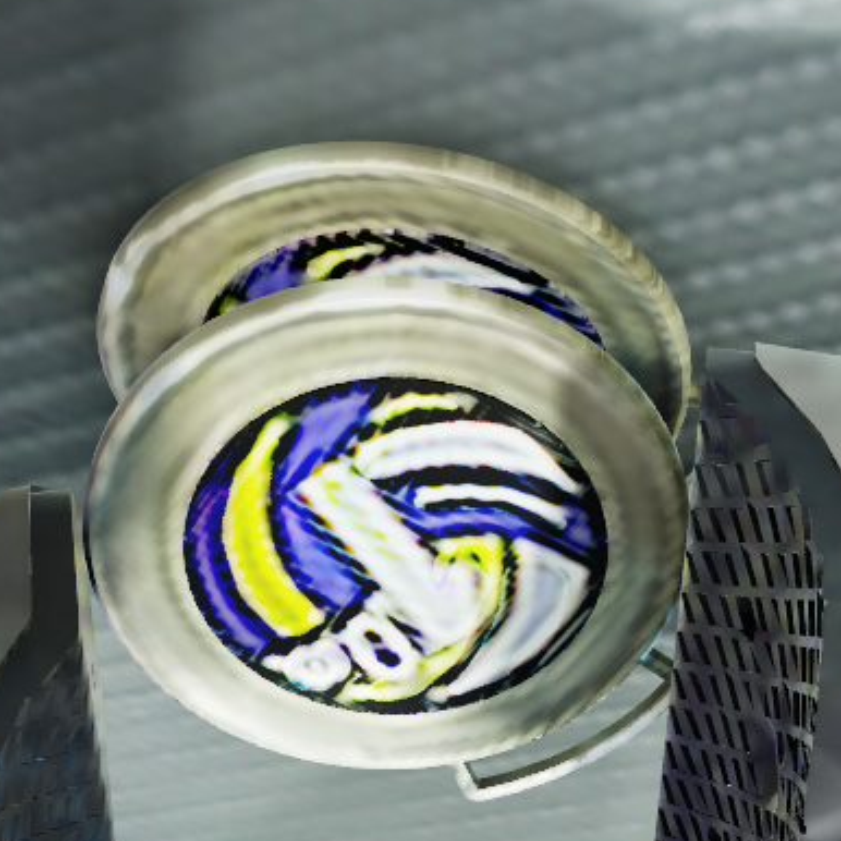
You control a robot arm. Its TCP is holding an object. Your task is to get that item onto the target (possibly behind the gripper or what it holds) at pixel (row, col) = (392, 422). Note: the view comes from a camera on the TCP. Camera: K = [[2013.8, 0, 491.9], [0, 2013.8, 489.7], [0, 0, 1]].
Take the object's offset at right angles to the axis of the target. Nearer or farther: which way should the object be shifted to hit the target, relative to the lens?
Nearer
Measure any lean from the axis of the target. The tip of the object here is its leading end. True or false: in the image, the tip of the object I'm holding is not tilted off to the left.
False
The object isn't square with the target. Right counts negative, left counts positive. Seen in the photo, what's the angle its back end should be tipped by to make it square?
4°
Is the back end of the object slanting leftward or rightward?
It slants rightward.
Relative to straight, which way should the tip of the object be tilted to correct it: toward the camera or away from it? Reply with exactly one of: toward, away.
toward
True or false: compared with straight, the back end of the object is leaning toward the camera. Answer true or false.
true
